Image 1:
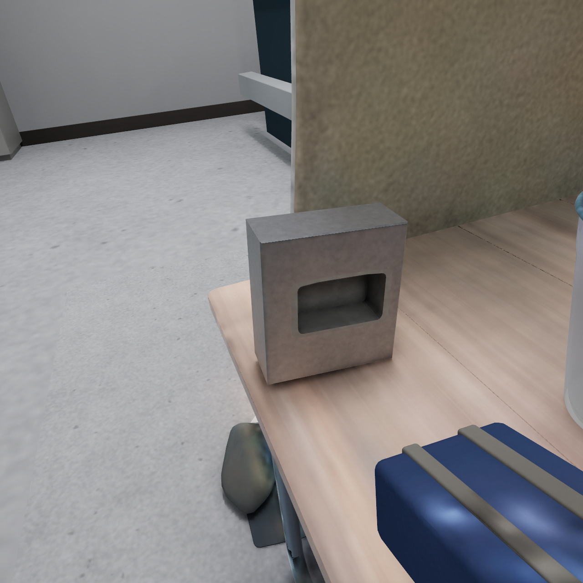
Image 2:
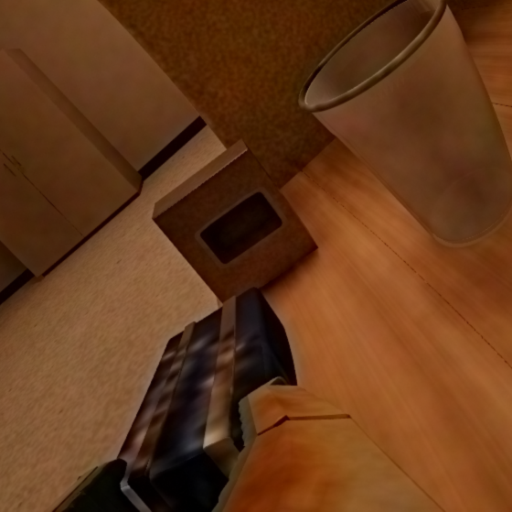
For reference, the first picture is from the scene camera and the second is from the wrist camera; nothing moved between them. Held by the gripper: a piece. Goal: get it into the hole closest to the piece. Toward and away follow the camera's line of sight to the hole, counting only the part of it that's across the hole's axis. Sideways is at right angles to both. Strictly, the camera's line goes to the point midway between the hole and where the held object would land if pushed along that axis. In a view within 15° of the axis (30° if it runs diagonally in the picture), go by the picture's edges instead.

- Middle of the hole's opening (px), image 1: (342, 303)
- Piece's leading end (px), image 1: (438, 473)
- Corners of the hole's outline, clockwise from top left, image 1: (297, 285), (386, 271), (382, 318), (298, 334)
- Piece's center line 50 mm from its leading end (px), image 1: (557, 577)
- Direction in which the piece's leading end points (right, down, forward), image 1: [-0.36, -0.21, 0.91]
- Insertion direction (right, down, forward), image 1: [-0.29, -0.47, 0.83]
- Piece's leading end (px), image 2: (226, 334)
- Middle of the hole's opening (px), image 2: (241, 228)
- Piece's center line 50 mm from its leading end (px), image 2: (222, 373)
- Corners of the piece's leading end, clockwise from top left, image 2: (166, 337), (253, 282), (286, 330), (199, 382)
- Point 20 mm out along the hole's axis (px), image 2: (243, 238)
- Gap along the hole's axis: 139 mm
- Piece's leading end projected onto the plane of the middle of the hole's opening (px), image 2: (214, 233)
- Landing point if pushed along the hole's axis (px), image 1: (314, 294)

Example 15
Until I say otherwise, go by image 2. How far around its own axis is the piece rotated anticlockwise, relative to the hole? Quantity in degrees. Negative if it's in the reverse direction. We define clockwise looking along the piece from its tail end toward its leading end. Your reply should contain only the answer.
-1.2

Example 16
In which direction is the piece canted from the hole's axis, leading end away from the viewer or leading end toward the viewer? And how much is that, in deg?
Away, 16.1°

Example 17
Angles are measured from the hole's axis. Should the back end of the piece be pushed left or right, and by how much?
Right, 2.2°

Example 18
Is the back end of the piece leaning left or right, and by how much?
Left, 2.2°

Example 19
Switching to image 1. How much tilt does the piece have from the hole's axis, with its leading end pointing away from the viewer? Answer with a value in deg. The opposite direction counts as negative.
10.8

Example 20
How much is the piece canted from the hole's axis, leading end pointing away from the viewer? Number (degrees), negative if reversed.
10.8

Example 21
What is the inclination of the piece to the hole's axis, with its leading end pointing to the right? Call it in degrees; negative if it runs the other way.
-12.2
